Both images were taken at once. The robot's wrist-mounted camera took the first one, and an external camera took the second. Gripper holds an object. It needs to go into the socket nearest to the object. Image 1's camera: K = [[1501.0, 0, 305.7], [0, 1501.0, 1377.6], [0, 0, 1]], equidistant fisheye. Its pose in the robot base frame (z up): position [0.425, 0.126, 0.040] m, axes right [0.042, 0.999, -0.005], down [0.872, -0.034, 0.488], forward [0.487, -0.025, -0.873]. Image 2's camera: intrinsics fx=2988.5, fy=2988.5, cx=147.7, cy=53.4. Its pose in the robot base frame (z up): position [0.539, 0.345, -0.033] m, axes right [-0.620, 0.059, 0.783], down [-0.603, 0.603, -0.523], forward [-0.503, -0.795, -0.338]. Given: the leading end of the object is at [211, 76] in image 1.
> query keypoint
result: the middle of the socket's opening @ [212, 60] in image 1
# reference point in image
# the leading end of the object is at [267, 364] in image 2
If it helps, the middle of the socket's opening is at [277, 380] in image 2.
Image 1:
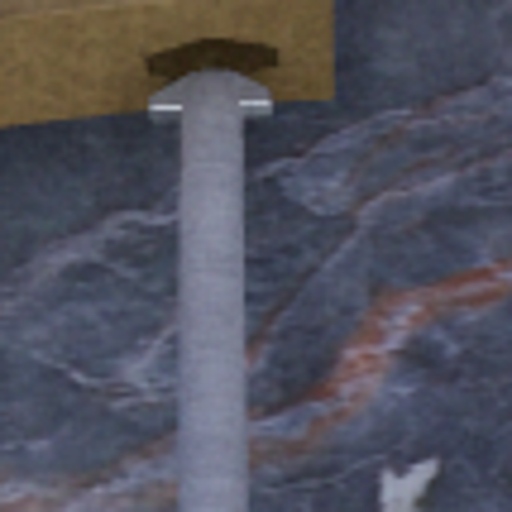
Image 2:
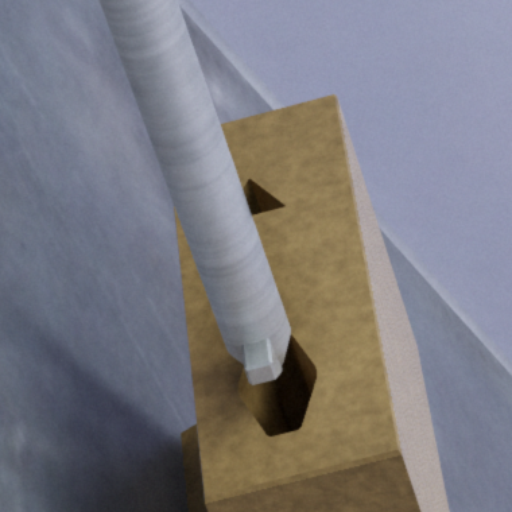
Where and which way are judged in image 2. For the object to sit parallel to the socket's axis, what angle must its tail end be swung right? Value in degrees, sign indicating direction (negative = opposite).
0

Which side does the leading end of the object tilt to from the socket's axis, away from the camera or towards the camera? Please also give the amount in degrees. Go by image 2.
1 degree towards

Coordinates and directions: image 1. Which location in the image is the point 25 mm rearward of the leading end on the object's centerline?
[211, 226]

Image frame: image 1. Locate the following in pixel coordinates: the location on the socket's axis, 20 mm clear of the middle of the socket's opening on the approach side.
[214, 177]

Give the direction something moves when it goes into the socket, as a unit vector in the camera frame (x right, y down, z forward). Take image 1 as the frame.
[-0.04, -0.99, -0.12]

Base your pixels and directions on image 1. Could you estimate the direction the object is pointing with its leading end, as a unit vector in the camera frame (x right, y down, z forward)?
[-0.03, -0.99, -0.12]

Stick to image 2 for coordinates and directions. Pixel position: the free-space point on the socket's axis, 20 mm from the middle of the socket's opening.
[227, 243]

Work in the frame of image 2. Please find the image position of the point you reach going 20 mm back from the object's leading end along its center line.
[218, 224]

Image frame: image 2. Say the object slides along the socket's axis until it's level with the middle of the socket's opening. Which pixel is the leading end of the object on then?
[273, 380]

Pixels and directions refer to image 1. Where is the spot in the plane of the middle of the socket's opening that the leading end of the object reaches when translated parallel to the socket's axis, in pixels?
[211, 62]
